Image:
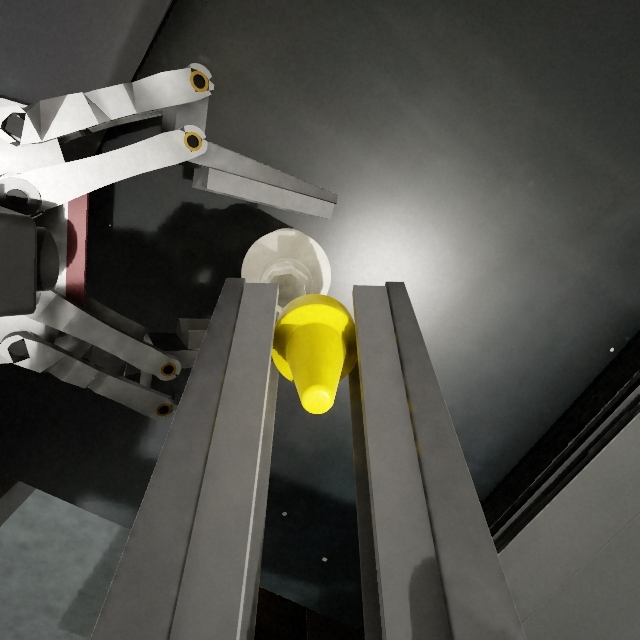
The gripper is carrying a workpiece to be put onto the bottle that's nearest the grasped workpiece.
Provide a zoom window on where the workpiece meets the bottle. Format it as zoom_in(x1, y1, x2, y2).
zoom_in(210, 190, 410, 390)
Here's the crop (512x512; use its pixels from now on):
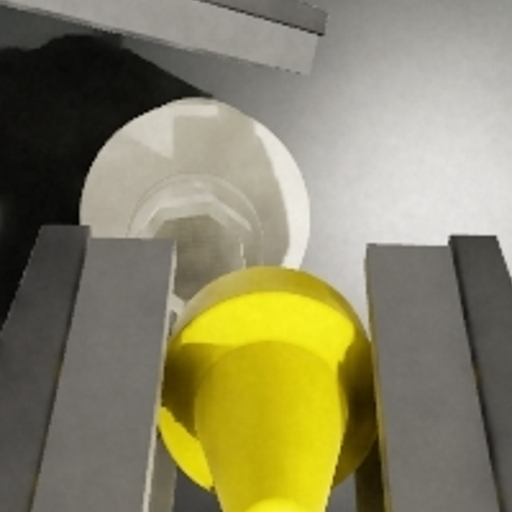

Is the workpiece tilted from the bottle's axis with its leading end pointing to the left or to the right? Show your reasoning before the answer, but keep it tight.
Leading end at (268, 363)
20 mm back along its center line: (271, 447)
If it were straight, that would be at (288, 442)
The difference has a component of 16.2 px to the left
At about 13.0 px/mm, that's 16.2 / 13.0 = 1.2 mm
Its tail end leans asin(1.2 / 20) = 3° that way, so its leading end points to the right
=> right

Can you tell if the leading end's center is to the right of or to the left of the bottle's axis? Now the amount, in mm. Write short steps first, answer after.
Leading end at (268, 363), bottle at (194, 265)
Gap along the axis ≈ 19.1 mm
Pushed straight on, it lands at (256, 314)
Its miss has a component of 61.4 px to the right
Scale that way ≈ 8.5 px/mm
Offset = 61.4 / 8.5 = 7.2 mm
=> right, 7.2 mm

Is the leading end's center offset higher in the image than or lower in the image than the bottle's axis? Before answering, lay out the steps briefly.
Leading end at (268, 363), bottle at (194, 265)
Gap along the axis ≈ 19.1 mm
Pushed straight on, it lands at (256, 314)
Its miss has a component of 49.6 px toward the bottom of the picture
Scale that way ≈ 8.27 px/mm
Offset = 49.6 / 8.27 = 6.0 mm
=> lower

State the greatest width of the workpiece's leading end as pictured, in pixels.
203 px

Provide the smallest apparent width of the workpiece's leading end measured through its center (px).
191 px

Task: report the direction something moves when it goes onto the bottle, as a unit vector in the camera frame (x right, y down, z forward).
[-0.09, -0.27, 0.96]

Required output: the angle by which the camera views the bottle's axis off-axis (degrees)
11°

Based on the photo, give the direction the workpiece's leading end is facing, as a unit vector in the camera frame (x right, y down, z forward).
[-0.03, -0.29, 0.96]
